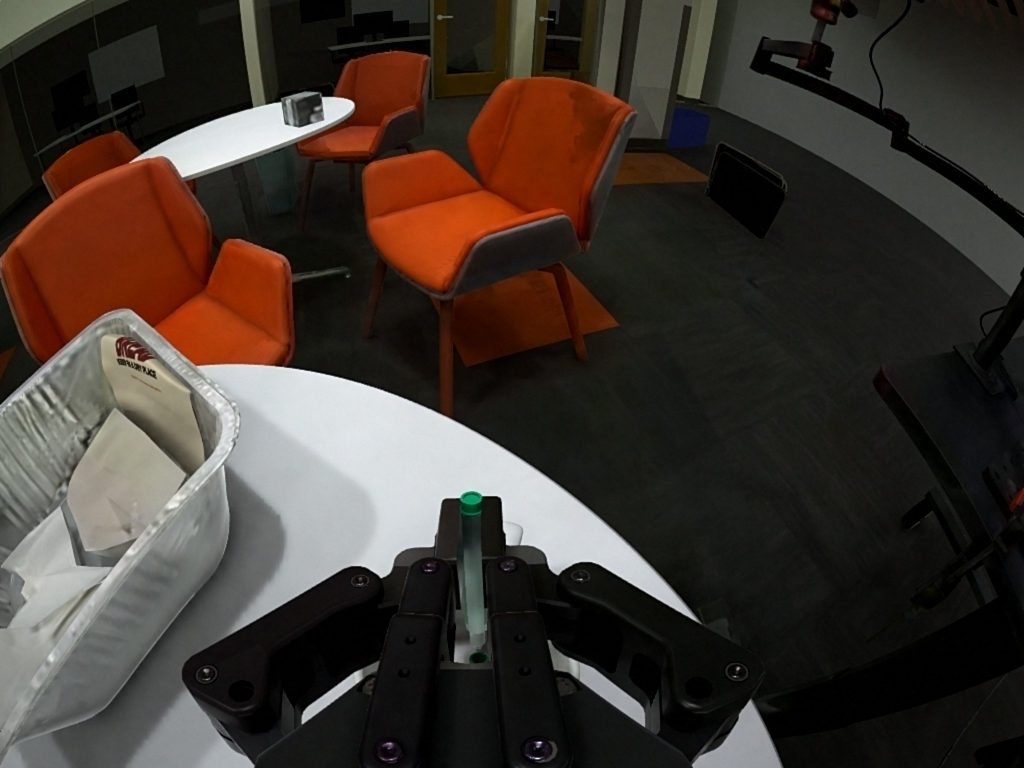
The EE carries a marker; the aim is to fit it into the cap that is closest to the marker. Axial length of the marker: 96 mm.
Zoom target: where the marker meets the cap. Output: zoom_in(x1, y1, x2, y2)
zoom_in(430, 590, 530, 690)
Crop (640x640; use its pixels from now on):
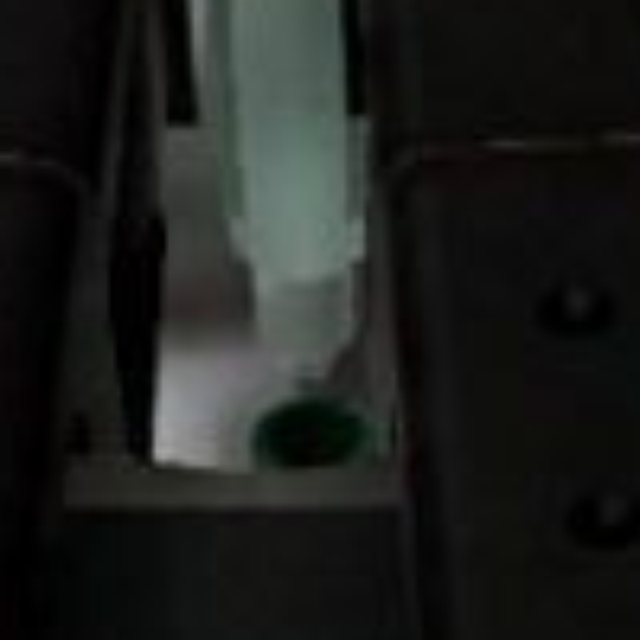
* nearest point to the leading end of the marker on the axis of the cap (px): [311, 366]
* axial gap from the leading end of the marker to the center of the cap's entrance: 0.0091 m
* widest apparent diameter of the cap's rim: 92 px
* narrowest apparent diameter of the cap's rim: 66 px
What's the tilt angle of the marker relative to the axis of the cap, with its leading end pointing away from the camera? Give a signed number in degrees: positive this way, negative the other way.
+8
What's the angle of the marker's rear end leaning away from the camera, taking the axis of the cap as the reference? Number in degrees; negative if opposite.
-8
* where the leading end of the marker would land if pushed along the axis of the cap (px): [312, 459]
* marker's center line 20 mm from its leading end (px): [300, 238]
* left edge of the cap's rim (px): [268, 440]
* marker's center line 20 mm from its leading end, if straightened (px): [300, 209]
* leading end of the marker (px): [309, 386]
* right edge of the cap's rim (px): [361, 437]
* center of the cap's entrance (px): [314, 439]
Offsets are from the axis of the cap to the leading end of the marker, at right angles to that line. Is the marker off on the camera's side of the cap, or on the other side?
the camera's side
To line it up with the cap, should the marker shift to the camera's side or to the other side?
the other side
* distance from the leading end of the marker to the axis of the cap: 0.0022 m
